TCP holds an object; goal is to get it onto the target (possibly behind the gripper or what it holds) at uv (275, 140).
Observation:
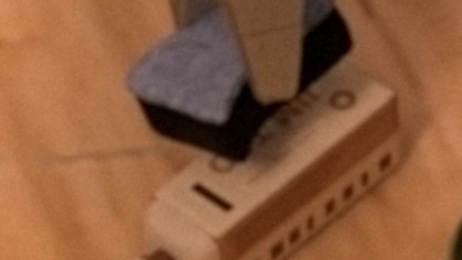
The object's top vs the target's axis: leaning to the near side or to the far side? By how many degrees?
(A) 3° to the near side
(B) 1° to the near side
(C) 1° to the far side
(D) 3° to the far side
D
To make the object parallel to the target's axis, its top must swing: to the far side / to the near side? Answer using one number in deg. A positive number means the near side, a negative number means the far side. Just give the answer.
+3
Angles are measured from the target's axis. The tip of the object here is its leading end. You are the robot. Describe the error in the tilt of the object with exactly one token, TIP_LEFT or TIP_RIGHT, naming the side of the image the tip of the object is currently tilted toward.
TIP_RIGHT
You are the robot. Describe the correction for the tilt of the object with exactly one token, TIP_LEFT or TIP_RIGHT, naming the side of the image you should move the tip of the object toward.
TIP_LEFT
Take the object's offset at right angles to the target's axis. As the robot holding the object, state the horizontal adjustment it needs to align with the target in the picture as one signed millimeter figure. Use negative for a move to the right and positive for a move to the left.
-9.5 mm
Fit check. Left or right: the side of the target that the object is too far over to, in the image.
Left
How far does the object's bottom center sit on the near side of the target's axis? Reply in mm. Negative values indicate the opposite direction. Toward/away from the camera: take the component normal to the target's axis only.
-3.7
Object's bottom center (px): (253, 88)
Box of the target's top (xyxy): [153, 51, 394, 233]
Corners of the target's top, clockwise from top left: (153, 191), (331, 51), (394, 90), (216, 233)
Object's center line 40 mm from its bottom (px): (228, 40)
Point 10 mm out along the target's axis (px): (274, 128)
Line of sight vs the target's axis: 44°
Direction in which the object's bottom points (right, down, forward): [0.31, 0.67, 0.68]
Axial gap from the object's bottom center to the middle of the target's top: 40.4 mm
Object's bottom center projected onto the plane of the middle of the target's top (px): (258, 137)
